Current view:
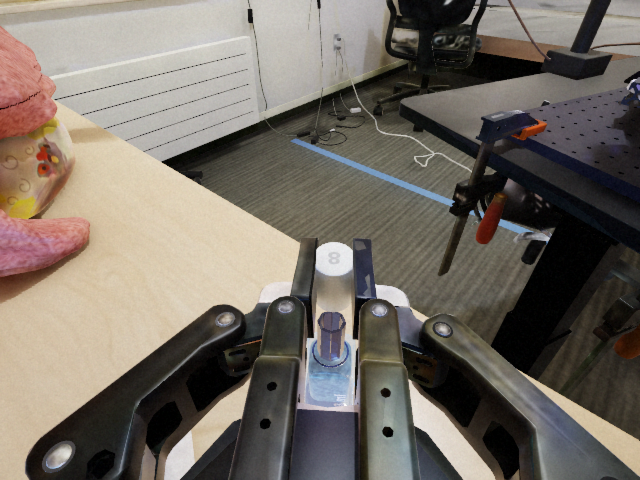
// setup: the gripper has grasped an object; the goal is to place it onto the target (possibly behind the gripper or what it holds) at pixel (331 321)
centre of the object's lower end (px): x=333, y=294
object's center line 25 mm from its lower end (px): x=334, y=261
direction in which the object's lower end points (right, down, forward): [0.02, 0.64, 0.77]
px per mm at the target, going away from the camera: 1.7
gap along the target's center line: 15.3 mm
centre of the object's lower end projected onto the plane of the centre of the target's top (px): x=332, y=315
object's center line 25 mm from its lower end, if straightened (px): x=335, y=254
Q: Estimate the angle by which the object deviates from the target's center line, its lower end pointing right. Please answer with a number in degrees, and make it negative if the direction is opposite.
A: +1
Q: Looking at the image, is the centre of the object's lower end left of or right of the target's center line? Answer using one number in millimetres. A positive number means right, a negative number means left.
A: +0.4
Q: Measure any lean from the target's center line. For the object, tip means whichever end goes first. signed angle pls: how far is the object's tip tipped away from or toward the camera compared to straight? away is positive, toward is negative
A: +10°
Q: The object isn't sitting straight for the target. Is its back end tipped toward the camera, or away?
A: Toward
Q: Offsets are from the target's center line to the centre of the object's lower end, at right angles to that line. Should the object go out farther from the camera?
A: No
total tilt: 10 degrees
